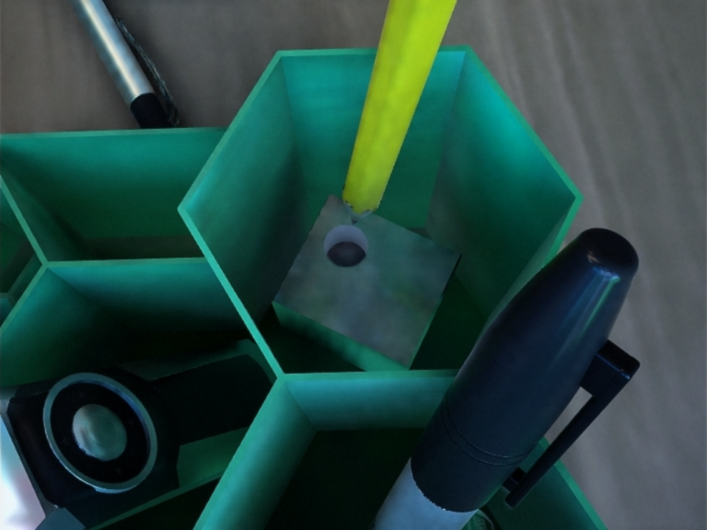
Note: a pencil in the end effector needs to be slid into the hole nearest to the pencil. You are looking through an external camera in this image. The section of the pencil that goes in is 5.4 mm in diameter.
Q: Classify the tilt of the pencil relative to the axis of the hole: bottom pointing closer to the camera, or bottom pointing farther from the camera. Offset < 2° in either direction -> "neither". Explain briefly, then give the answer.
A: Bottom at [353, 222]
50 mm back along its center line: [388, 110]
If it were straight, that would be at [354, 104]
The difference has a component of 5.2 px closer to the camera
At about 6.35 px/mm, that's 5.2 / 6.35 = 0.8 mm
Its back end leans asin(0.8 / 50) = 1° that way, so its bottom points farther from the camera
Final answer: neither

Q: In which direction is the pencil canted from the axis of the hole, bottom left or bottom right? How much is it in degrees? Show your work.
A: Bottom at [353, 222]
50 mm back along its center line: [388, 110]
If it were straight, that would be at [354, 104]
The difference has a component of 33.8 px right
At about 7.04 px/mm, that's 33.8 / 7.04 = 4.8 mm
Its back end leans asin(4.8 / 50) = 6° that way, so its bottom points left
Final answer: 6° left

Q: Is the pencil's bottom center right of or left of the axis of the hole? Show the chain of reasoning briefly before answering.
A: Bottom at [353, 222], hole at [345, 245]
Gap along the axis ≈ 12.6 mm
Pushed straight in, it lands at [353, 242]
Its miss has a component of 7.6 px right
Scale that way ≈ 4.58 px/mm
Offset = 7.6 / 4.58 = 1.7 mm
Final answer: right

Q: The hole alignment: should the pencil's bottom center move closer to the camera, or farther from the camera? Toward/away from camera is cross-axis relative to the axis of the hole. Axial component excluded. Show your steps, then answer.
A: Bottom at [353, 222], hole at [345, 245]
Gap along the axis ≈ 12.6 mm
Pushed straight in, it lands at [353, 242]
Its miss has a component of 3.5 px farther from the camera
Scale that way ≈ 4.35 px/mm
Offset = 3.5 / 4.35 = 0.8 mm
Final answer: closer
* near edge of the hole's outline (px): [346, 267]
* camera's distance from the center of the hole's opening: 17.1 cm
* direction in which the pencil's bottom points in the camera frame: [-0.10, 0.27, 0.96]
